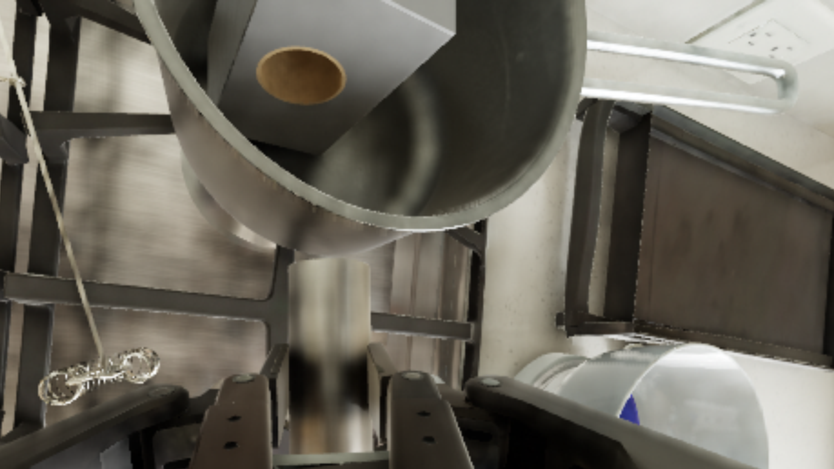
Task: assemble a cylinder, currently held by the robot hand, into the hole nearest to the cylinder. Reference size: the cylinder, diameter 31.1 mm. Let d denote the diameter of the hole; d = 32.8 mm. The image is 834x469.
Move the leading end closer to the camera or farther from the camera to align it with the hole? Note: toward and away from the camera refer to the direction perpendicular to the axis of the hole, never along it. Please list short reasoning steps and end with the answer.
Leading end at [329, 267], hole at [301, 79]
Gap along the axis ≈ 77.5 mm
Pushed straight in, it lands at [329, 63]
Its miss has a component of 16.7 px closer to the camera
Scale that way ≈ 1.7 px/mm
Offset = 16.7 / 1.7 = 9.8 mm
=> farther
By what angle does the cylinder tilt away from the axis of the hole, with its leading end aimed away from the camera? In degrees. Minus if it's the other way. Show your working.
If it were straight, the cylinder would be seen about 82° from end-on
It's seen about 78° from end-on
Its rear end leans 82 - 78 = 4° closer to the camera, so its leading end points farther from the camera
=> 4
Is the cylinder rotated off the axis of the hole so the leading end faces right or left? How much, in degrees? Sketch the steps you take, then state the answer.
Leading end at [329, 267]
50 mm back along its center line: [330, 399]
If it were straight, that would be at [328, 397]
The difference has a component of 1.5 px right
At about 2.63 px/mm, that's 1.5 / 2.63 = 0.6 mm
Its rear end leans asin(0.6 / 50) = 1° that way, so its leading end points left
=> 1 degree left
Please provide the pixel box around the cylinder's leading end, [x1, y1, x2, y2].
[288, 258, 369, 274]
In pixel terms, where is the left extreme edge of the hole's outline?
[260, 76]
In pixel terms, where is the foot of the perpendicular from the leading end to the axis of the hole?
[301, 270]
